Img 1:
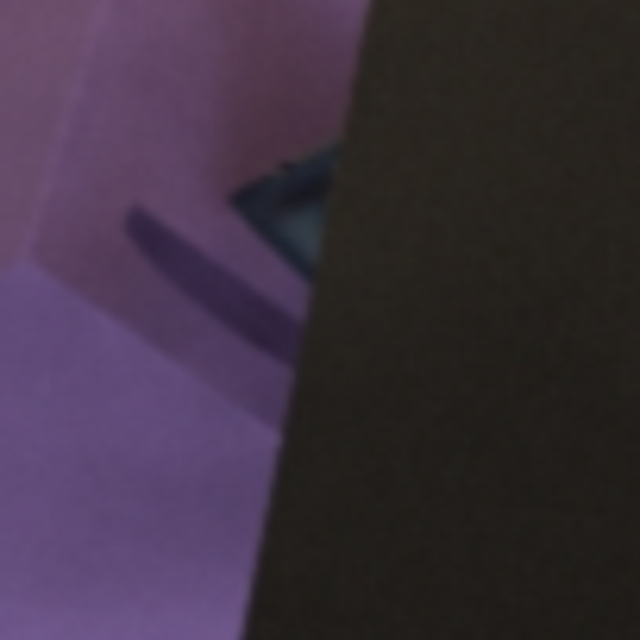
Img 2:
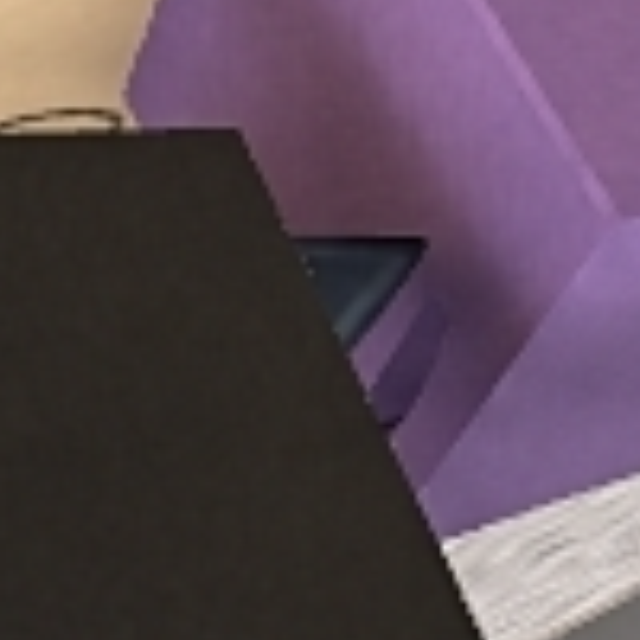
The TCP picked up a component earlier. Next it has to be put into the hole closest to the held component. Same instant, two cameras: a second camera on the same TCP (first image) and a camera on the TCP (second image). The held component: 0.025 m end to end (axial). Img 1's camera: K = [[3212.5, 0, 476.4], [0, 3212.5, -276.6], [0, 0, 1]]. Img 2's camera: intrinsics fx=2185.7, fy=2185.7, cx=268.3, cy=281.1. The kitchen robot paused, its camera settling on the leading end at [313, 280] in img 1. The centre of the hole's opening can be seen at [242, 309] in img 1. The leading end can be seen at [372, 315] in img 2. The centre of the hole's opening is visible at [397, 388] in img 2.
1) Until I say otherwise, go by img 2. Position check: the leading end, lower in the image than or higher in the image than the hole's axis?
Higher
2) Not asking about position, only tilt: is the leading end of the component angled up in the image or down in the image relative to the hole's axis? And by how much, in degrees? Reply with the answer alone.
13 degrees down
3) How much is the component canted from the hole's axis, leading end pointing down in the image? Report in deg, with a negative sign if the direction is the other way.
13
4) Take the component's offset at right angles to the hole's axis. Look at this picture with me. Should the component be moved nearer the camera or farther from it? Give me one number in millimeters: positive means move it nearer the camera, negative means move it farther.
-2 mm
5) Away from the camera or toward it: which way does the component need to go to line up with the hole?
away
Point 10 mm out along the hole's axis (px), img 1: [362, 244]
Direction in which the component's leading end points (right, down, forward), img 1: [-0.80, 0.48, 0.35]
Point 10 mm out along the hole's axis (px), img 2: [263, 429]
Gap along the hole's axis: 1 mm
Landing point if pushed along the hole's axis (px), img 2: [388, 310]
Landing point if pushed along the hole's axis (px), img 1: [299, 288]
